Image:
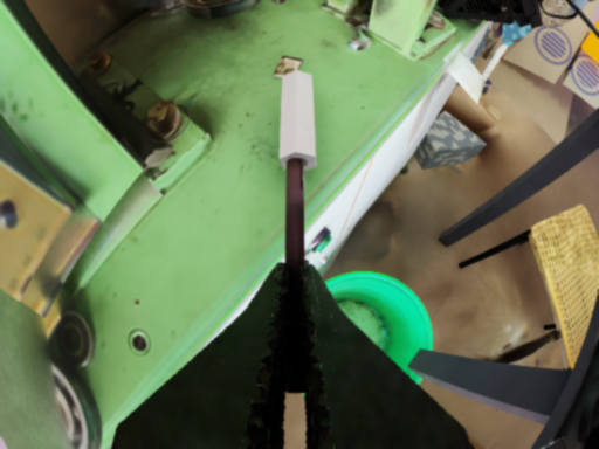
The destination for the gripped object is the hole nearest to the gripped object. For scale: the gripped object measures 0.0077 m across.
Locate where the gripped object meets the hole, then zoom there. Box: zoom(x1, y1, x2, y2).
zoom(240, 110, 360, 230)
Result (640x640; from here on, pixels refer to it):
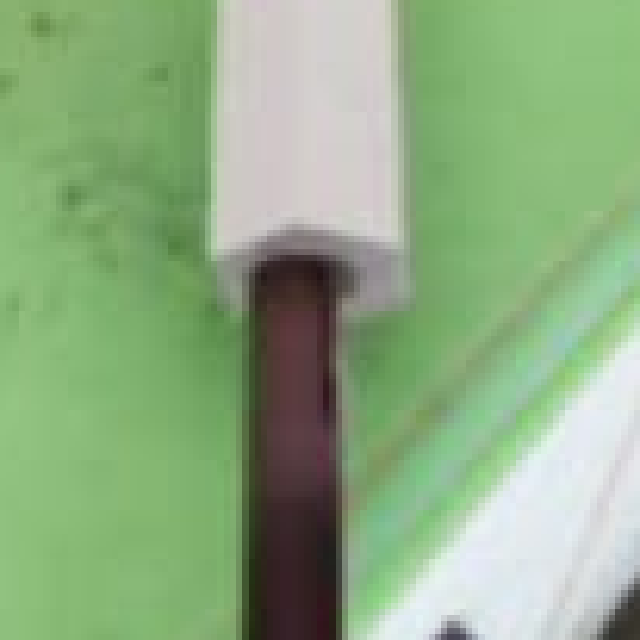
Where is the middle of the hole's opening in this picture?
(310, 281)
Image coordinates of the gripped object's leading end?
(291, 281)
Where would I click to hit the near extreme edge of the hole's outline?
(311, 254)
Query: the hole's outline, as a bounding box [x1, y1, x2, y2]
[261, 255, 360, 305]
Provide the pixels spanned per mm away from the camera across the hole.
6.0
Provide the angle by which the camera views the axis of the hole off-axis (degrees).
59 degrees
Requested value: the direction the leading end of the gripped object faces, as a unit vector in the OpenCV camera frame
[-0.01, -0.92, 0.38]
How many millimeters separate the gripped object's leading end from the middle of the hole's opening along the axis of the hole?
2 mm
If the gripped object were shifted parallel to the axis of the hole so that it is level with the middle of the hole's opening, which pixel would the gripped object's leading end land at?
(291, 258)
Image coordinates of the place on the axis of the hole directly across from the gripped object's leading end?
(310, 303)
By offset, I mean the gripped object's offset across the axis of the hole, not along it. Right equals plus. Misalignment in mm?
-2 mm
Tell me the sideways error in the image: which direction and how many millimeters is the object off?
Left, 2 mm
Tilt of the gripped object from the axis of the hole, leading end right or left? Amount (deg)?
0 degrees
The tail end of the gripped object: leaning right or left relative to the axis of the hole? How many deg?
0 degrees
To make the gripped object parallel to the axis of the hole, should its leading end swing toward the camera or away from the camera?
Toward
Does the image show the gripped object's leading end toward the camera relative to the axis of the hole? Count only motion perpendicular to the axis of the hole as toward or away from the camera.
Yes
